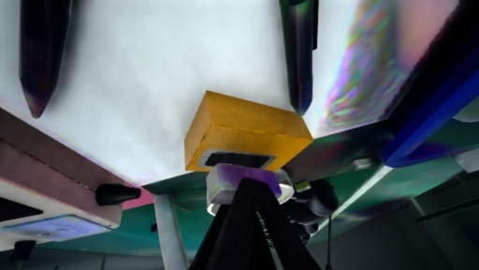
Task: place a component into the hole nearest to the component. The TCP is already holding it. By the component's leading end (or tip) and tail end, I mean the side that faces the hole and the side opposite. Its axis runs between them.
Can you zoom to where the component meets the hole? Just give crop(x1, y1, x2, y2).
crop(180, 90, 310, 220)
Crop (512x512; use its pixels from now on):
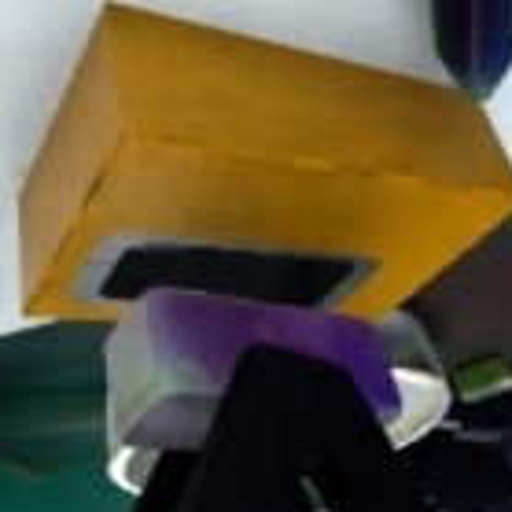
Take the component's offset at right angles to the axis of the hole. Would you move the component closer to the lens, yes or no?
No
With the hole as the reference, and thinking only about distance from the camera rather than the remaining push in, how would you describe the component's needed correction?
Further from the camera
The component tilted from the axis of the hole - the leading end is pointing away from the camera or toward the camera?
away
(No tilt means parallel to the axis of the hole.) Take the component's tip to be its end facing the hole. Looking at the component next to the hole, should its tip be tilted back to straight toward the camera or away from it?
Its tip should be tilted back toward the camera.
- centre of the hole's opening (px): (232, 280)
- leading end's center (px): (244, 324)
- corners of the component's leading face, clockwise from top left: (145, 276), (373, 312), (320, 361), (101, 337)
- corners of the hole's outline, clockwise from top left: (131, 240), (363, 262), (311, 310), (92, 298)
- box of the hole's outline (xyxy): [92, 240, 363, 310]
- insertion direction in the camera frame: [-0.19, -0.79, 0.58]
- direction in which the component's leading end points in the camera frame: [-0.20, -0.73, 0.66]
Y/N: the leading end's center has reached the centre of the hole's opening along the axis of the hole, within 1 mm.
no
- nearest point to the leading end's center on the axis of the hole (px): (244, 337)
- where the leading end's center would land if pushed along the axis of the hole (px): (231, 265)
